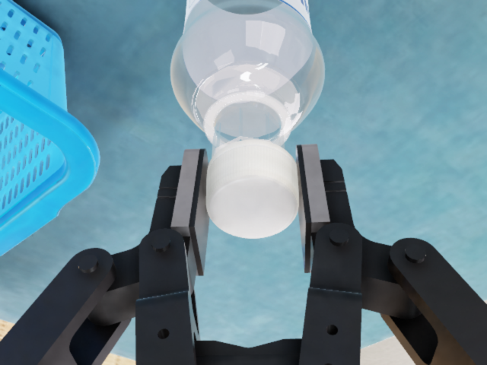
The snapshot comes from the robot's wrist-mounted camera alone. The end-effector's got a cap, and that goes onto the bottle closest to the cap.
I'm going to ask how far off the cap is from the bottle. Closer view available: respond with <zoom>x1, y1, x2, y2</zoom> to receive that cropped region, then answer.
<zoom>160, 100, 320, 260</zoom>
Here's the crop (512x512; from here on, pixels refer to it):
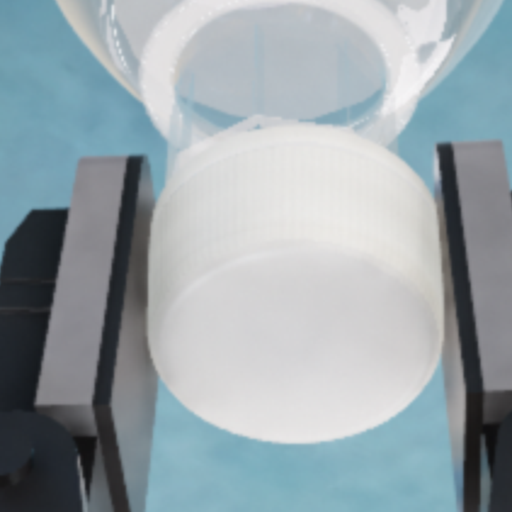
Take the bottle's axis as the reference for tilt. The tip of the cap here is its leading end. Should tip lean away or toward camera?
toward
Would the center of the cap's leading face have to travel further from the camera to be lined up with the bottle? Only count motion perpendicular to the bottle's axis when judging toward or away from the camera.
No
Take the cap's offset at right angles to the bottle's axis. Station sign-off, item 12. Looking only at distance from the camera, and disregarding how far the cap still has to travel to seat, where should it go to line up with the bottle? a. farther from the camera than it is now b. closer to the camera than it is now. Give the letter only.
b
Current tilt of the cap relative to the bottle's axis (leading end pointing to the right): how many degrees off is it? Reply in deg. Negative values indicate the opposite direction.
+1
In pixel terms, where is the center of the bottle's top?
(281, 199)
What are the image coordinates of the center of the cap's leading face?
(295, 238)
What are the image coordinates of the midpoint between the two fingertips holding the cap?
(294, 254)
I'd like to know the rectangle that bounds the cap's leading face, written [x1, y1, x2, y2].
[150, 122, 441, 341]
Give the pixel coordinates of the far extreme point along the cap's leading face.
(296, 341)
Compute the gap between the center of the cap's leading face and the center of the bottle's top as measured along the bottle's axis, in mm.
3.2 mm
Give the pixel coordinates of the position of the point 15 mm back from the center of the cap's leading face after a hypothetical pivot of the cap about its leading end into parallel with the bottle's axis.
(297, 351)
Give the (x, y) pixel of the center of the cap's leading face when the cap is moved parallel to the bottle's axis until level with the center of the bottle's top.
(295, 215)
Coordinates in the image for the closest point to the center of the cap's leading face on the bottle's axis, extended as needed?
(281, 221)
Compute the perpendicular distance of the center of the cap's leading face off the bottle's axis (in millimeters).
3.0 mm
